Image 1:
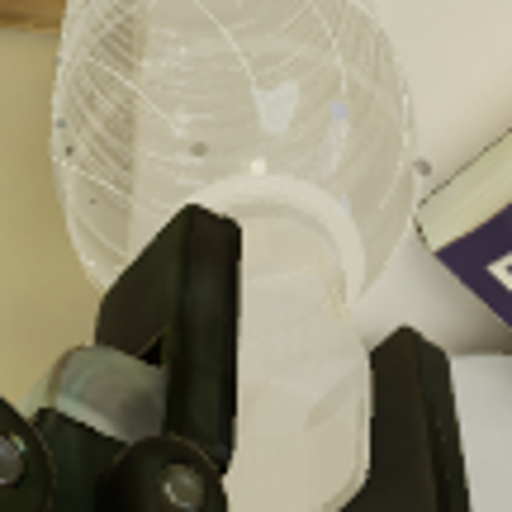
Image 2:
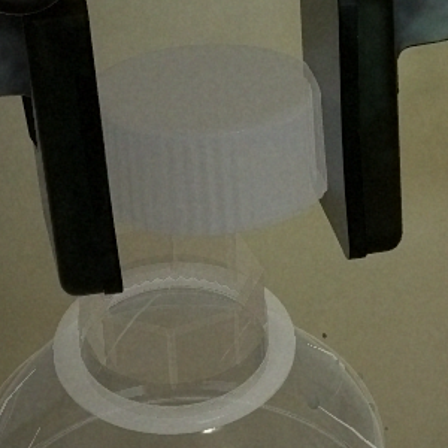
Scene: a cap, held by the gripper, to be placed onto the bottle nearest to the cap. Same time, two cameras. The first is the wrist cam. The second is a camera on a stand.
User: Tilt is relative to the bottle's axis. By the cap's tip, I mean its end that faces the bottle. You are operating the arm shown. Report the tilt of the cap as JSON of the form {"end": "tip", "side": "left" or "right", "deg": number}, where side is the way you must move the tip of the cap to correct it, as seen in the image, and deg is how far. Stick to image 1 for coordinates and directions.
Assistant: {"end": "tip", "side": "left", "deg": 10}

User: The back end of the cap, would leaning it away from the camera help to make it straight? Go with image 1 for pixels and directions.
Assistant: No

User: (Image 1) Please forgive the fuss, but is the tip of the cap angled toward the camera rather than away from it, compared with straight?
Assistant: Yes

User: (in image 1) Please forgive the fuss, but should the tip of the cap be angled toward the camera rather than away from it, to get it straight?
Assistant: No

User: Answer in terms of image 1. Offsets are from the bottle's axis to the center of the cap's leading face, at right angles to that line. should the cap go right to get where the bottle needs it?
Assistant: yes

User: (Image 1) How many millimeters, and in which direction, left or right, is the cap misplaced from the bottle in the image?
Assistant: 2.2 mm, left

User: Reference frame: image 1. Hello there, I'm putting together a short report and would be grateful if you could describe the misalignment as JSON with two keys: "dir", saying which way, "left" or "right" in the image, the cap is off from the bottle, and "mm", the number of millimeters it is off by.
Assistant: {"dir": "left", "mm": 2.2}

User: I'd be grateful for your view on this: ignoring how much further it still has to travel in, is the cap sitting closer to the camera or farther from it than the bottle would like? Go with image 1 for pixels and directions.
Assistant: closer

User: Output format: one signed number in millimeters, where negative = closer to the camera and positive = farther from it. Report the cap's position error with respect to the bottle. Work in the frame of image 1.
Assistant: -5.6

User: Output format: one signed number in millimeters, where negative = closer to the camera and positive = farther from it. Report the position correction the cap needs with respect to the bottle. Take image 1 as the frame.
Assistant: 5.6
